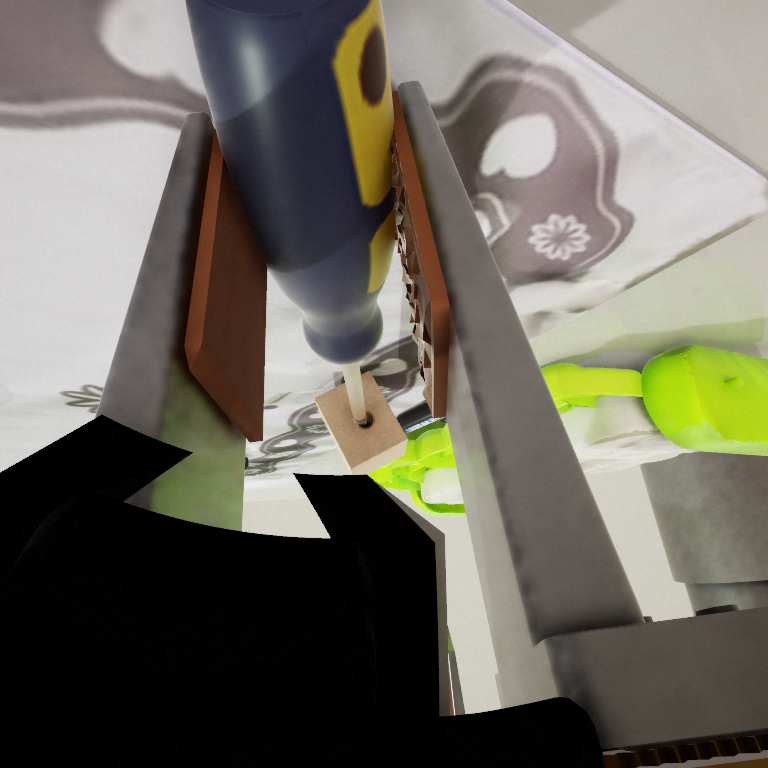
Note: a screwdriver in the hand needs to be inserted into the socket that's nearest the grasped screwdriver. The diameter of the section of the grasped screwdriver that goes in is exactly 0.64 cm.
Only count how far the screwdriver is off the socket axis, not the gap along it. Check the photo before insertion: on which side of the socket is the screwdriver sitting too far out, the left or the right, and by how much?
The left, 2.0 mm
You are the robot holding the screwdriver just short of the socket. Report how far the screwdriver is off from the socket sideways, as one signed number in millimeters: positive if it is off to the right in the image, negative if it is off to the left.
-2.0 mm
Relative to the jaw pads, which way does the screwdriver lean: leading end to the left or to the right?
left
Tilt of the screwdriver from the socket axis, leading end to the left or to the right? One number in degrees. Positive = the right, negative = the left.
1
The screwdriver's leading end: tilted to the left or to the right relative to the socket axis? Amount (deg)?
1 degree right
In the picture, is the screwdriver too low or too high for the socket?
It's too low in the picture.
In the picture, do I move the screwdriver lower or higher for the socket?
Move it higher in the picture.
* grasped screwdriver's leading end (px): x=361, y=423
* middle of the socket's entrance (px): x=365, y=420
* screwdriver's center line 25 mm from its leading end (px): x=358, y=409
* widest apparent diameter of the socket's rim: 16 px
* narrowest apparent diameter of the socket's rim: 15 px
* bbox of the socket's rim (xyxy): [357, 412, 373, 427]
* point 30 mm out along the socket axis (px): x=363, y=402
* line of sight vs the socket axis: 15 degrees
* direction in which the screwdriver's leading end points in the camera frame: [0.00, 0.33, 0.95]
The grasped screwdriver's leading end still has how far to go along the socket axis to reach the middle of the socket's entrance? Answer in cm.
Unclear from nearly end-on: probably 0.00 to 1.20 cm. A look from the side would help.
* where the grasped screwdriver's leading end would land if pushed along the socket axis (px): x=361, y=423
